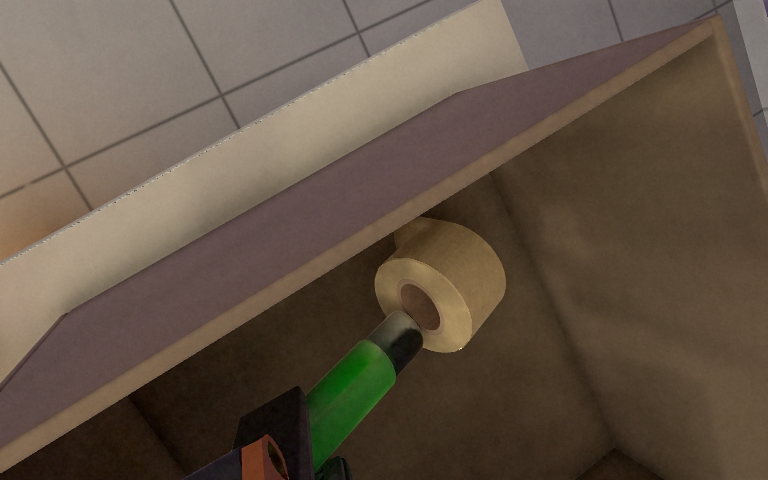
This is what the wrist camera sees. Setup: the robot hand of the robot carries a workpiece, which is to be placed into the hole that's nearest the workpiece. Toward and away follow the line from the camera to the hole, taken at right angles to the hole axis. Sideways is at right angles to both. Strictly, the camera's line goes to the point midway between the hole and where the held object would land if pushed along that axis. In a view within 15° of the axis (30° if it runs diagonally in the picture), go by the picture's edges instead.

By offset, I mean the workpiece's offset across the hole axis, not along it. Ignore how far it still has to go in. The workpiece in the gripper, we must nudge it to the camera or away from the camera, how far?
To the camera, 12 mm.
